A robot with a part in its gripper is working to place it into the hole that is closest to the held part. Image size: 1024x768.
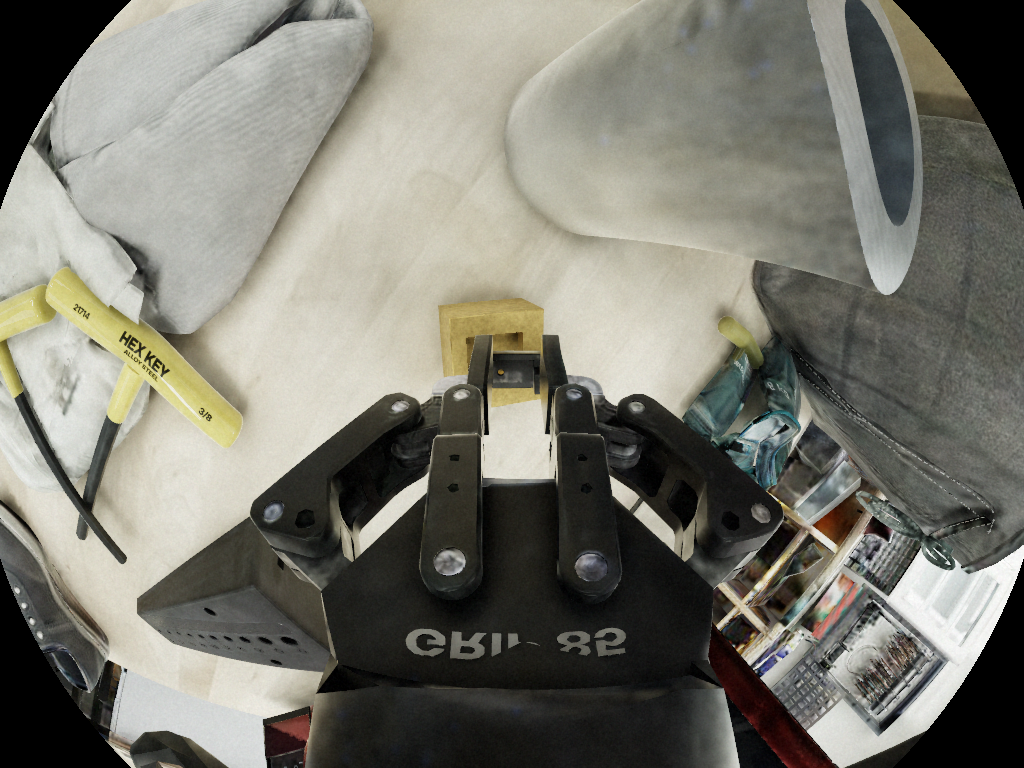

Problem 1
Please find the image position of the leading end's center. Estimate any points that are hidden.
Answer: (515, 369)
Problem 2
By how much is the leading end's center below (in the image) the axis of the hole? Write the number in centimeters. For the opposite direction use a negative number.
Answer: +0.23
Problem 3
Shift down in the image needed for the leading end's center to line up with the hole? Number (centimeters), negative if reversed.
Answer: -0.23
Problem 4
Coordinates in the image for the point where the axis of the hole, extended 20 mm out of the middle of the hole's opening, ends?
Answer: (511, 371)
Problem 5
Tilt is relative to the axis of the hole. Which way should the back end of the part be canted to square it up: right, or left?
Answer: It should be canted right.
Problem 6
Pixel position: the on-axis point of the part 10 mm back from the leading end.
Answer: (516, 378)
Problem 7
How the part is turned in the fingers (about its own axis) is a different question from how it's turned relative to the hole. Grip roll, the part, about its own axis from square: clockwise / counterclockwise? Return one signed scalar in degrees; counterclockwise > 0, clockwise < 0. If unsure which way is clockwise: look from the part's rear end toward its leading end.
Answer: +1.6
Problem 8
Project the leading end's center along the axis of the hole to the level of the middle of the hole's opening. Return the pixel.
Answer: (506, 359)
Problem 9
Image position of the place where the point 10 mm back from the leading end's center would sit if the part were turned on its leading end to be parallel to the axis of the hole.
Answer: (524, 377)
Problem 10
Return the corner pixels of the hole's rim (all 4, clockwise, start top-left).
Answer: (466, 337), (523, 331), (523, 373), (468, 381)
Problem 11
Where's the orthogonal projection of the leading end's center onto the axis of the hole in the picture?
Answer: (504, 365)
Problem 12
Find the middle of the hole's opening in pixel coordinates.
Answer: (495, 356)
